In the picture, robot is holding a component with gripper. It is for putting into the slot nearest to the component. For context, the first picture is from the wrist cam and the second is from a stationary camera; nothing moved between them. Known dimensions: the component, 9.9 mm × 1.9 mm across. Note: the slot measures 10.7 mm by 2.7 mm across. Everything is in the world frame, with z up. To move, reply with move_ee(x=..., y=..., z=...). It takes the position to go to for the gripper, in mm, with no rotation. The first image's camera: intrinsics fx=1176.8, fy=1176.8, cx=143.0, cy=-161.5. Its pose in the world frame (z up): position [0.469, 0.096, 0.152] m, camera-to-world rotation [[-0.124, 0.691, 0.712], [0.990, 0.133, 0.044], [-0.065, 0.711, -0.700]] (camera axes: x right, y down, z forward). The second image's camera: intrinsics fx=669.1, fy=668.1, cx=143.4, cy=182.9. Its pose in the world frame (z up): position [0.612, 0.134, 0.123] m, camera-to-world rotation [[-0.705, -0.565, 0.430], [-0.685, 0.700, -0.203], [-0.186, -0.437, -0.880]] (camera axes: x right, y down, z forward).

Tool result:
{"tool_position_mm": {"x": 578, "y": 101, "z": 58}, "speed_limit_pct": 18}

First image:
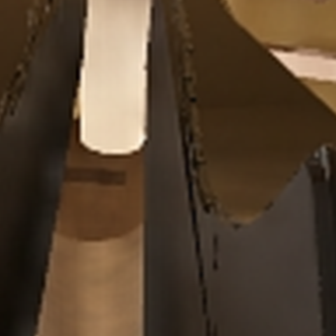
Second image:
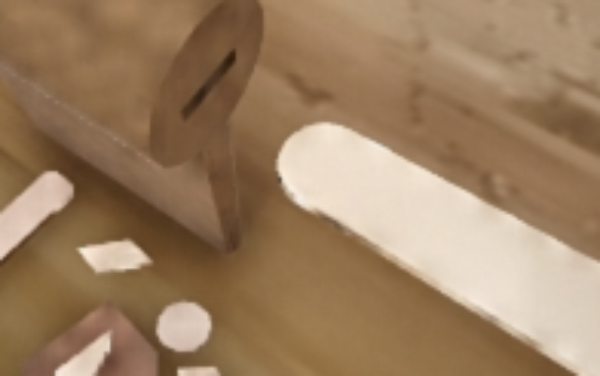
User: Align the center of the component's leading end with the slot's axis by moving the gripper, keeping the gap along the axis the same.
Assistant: move_ee(x=578, y=98, z=56)
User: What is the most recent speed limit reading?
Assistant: 18%
